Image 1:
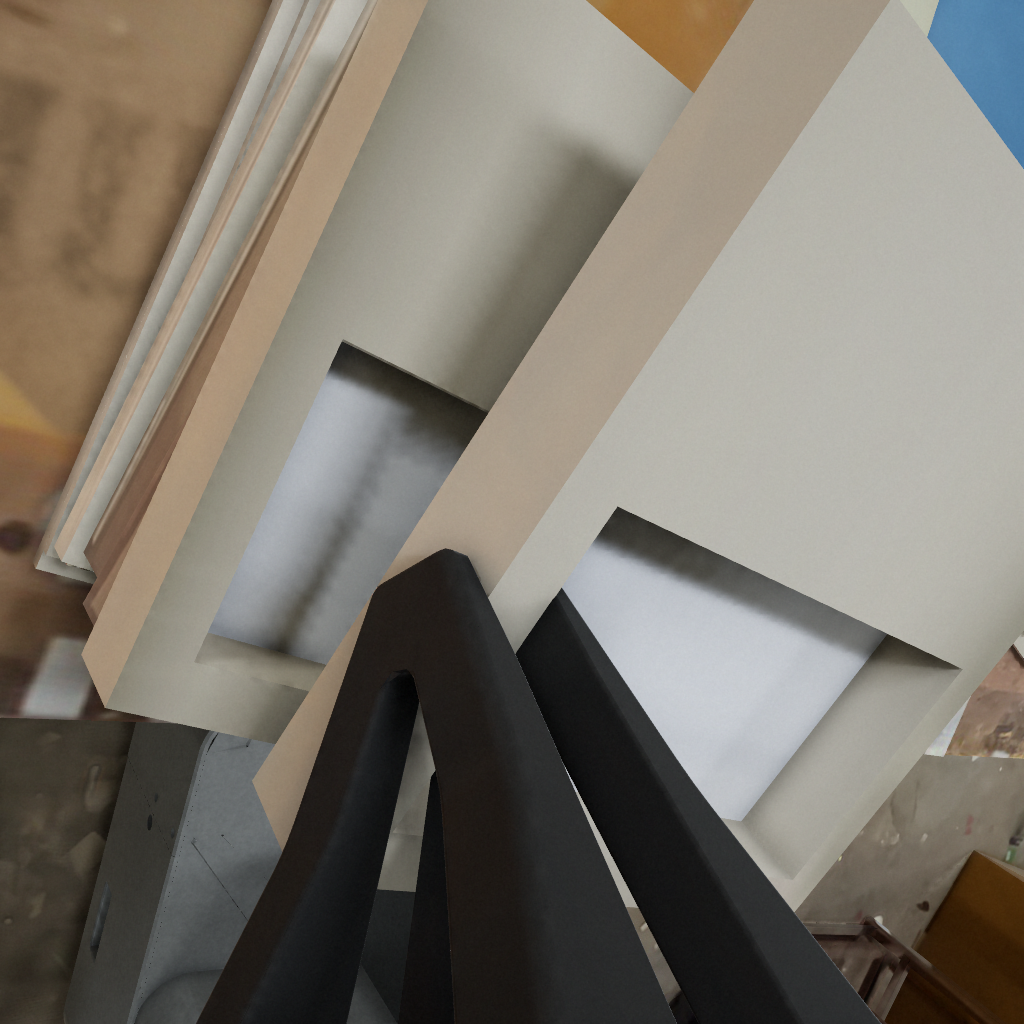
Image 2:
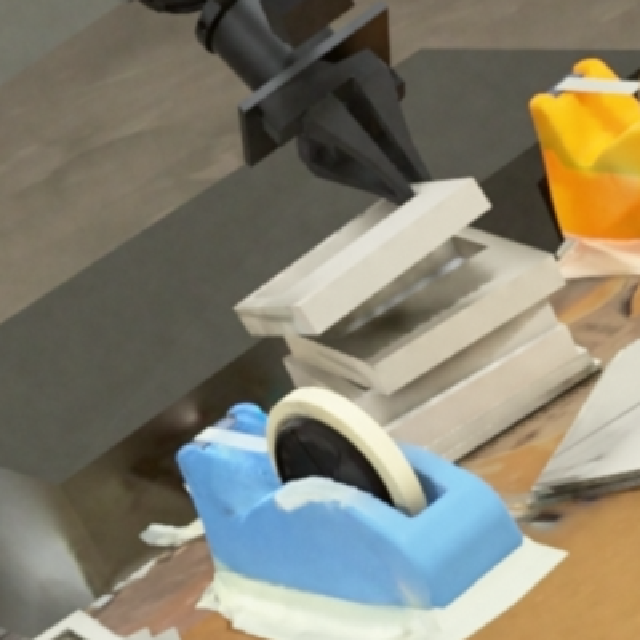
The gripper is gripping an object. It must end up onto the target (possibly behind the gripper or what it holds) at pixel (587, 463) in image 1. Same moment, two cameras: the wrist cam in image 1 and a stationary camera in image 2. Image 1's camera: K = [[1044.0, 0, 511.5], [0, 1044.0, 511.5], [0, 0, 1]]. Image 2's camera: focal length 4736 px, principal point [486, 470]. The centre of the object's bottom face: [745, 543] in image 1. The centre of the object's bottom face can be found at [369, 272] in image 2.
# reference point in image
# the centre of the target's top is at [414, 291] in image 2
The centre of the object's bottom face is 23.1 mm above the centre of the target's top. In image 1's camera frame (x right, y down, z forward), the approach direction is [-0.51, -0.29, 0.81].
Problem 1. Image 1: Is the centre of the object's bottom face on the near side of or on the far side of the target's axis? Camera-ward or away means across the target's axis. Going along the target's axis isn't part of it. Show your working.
Image 1: leading end at [745, 543], target at [587, 463]
Image 2: leading end at [369, 272], target at [414, 291]
Let g be the gap along the axis, d the offset away from image 1's camera, and s the offset downward in image 1
s ≈ 1.2 mm
In image 1 it looks 28.8 mm out along the axis: 0.62 g + 0.78 d = 28.8
In image 2 it looks 19.9 mm out along the axis: 0.94 g - 0.12 d + 0.32 s = 19.9
Solving: g = 23.1 mm, d = 18.5 mm
Final answer: far side
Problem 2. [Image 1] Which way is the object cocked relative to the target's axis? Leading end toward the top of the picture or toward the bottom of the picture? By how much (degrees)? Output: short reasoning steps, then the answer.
Leading end at [745, 543]
10 mm back along its center line: [786, 576]
If it were straight, that would be at [790, 563]
The difference has a component of 13.5 px toward the bottom of the picture
At about 6.43 px/mm, that's 13.5 / 6.43 = 2.1 mm
Its tail end leans asin(2.1 / 10) = 12° that way, so its leading end points toward the top of the picture
Final answer: up, 12°
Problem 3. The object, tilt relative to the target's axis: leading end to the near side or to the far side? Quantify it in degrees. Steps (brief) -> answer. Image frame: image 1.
Leading end at [745, 543]
10 mm back along its center line: [786, 576]
If it were straight, that would be at [790, 563]
The difference has a component of 3.5 px to the far side
At about 4.21 px/mm, that's 3.5 / 4.21 = 0.8 mm
Its tail end leans asin(0.8 / 10) = 5° that way, so its leading end points to the near side
Final answer: near side, 5°
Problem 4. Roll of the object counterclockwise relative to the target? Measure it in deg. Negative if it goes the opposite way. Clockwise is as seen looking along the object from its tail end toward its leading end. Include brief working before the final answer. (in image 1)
Across its leading end, its midline runs from [542, 822] to [981, 219]
Matched to the target, that would run from [545, 823] to [979, 216]
So it's rolled about 1° clockwise
Final answer: -1
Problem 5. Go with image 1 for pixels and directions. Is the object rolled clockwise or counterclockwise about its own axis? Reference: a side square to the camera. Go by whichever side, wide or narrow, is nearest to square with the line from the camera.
counterclockwise
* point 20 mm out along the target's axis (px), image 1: [661, 496]
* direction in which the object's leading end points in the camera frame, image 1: [-0.47, -0.50, 0.72]
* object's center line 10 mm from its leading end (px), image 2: [359, 257]
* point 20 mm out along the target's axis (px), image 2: [400, 260]
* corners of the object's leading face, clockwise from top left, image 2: [251, 335], [418, 213], [491, 206], [318, 334]
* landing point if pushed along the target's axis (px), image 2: [386, 308]
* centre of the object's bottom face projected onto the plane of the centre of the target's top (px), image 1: [657, 502]
